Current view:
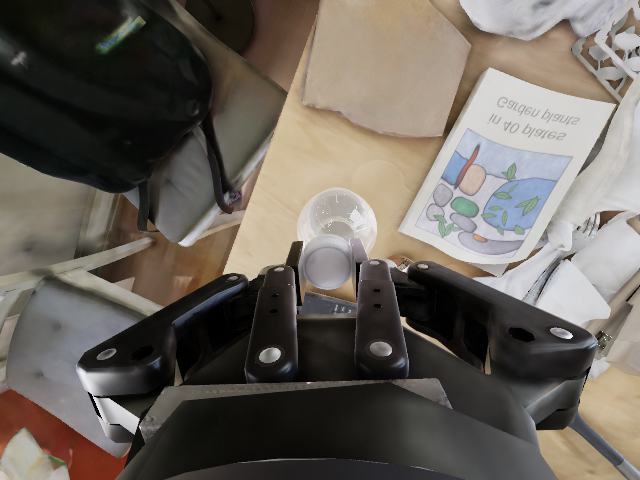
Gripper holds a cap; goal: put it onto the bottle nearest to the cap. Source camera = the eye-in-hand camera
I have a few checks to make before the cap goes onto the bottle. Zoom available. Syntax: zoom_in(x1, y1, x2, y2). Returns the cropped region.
zoom_in(280, 190, 390, 300)
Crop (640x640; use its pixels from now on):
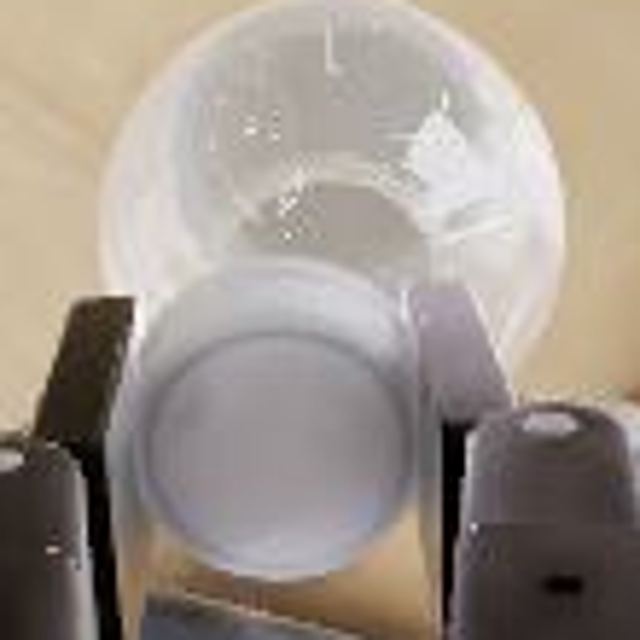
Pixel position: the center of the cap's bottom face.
(279, 395)
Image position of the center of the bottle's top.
(329, 274)
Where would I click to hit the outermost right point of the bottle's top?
(453, 276)
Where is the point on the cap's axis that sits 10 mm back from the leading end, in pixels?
(280, 442)
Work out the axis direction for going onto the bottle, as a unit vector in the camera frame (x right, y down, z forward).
[0.06, -0.19, 0.98]
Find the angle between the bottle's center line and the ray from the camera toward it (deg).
10
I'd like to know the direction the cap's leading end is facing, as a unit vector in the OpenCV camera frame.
[0.02, -0.36, 0.93]
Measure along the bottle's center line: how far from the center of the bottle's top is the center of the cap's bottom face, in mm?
Can't tell exactly from nearly end-on: roughly 23 to 43 mm. A look from the side would settle it.
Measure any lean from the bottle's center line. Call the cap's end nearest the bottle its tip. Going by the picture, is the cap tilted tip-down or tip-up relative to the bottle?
tip-up
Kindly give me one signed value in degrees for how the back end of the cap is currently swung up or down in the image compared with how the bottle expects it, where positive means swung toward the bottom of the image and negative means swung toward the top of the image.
+10°
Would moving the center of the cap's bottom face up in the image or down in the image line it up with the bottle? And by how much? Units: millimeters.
6.4 mm up
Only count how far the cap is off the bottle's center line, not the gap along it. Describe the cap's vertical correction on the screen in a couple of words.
Move it up
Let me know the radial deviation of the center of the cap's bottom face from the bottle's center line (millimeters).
7.8
